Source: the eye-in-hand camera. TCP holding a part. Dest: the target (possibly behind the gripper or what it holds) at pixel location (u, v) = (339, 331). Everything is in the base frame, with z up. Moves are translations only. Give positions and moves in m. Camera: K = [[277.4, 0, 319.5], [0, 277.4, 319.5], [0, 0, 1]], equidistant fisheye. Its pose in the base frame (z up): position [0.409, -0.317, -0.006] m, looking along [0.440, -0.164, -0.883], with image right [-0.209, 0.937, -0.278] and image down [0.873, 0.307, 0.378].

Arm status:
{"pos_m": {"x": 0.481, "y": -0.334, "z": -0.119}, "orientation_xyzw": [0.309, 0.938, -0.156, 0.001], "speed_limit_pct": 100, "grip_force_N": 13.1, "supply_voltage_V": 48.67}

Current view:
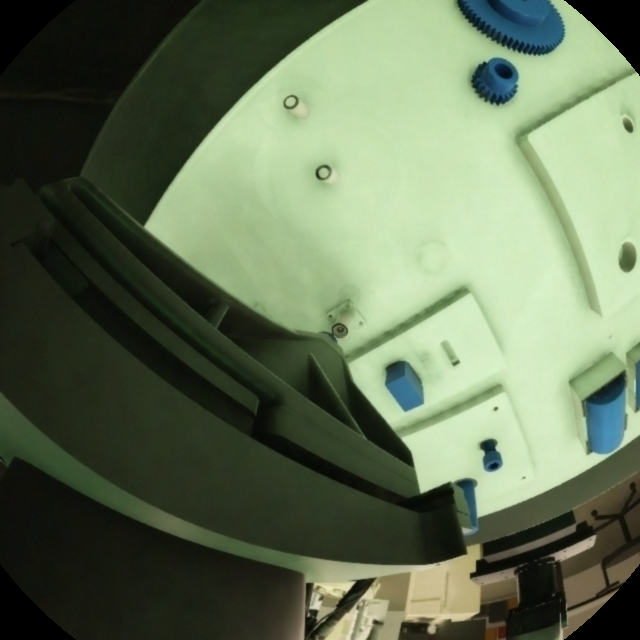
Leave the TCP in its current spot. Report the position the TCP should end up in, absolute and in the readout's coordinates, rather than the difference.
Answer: {"x": 0.481, "y": -0.334, "z": -0.119}
